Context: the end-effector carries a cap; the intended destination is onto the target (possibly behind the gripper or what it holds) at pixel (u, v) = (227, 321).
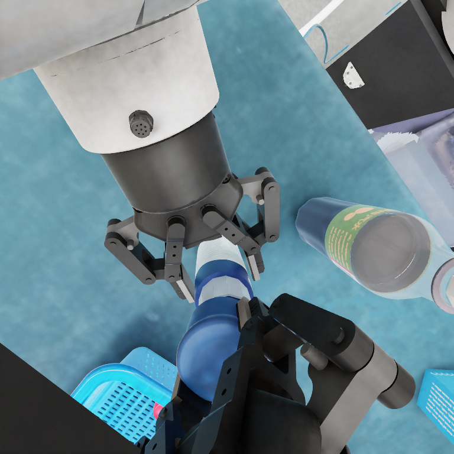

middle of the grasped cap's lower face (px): (222, 329)
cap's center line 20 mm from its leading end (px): (222, 345)
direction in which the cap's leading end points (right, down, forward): [0.00, -0.14, 0.99]
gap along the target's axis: 4 mm
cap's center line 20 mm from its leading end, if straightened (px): (224, 347)
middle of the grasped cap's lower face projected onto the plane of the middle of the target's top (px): (222, 326)
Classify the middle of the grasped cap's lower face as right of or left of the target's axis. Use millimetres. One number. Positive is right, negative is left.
-4
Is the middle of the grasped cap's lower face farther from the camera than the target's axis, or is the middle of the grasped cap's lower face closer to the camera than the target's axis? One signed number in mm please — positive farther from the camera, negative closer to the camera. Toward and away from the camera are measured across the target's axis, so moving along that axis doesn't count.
3
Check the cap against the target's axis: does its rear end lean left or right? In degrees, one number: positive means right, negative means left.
-3
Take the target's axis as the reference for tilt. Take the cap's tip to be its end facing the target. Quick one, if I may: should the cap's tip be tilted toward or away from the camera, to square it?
Toward
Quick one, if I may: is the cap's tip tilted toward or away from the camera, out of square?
Away
